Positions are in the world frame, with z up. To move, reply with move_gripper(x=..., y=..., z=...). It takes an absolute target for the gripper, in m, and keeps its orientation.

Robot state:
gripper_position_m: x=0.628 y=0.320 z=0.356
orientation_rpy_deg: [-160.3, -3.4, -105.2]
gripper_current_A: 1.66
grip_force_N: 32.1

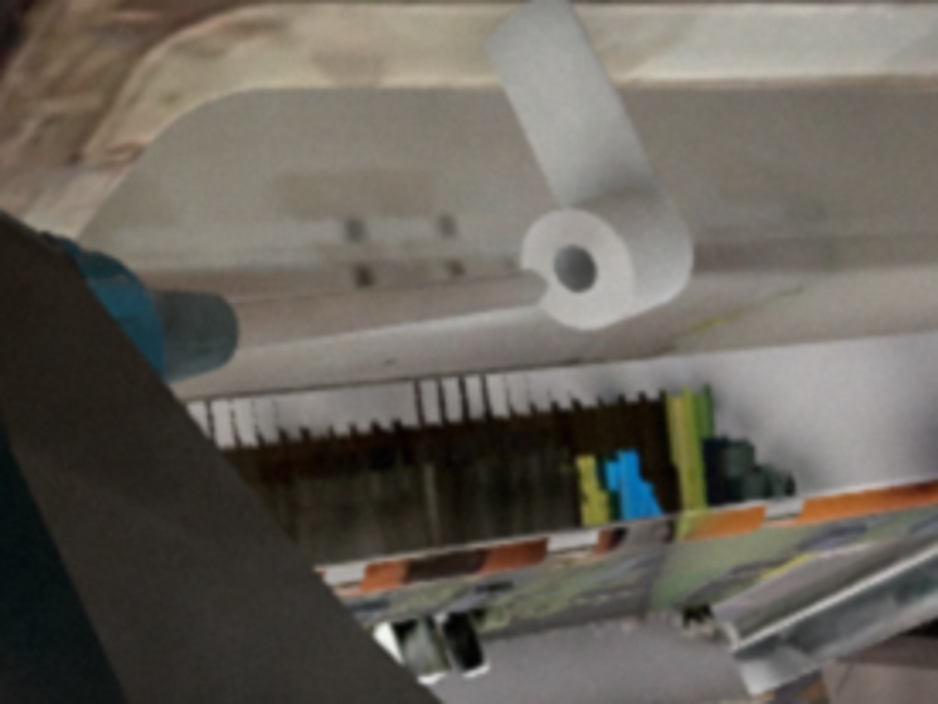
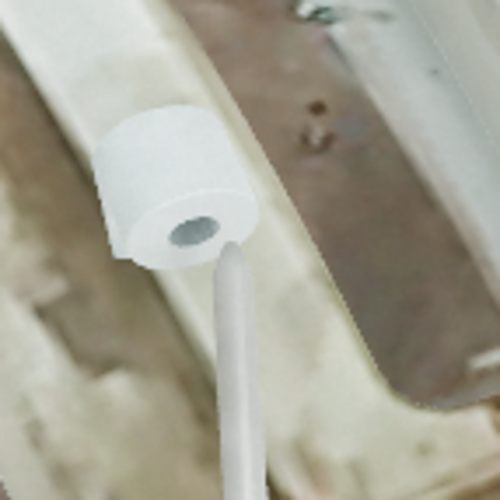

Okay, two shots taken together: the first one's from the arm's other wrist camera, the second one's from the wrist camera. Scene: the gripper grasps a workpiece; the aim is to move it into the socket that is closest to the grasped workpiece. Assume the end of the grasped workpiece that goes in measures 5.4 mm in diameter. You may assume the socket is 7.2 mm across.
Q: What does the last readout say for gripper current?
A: 1.66 A
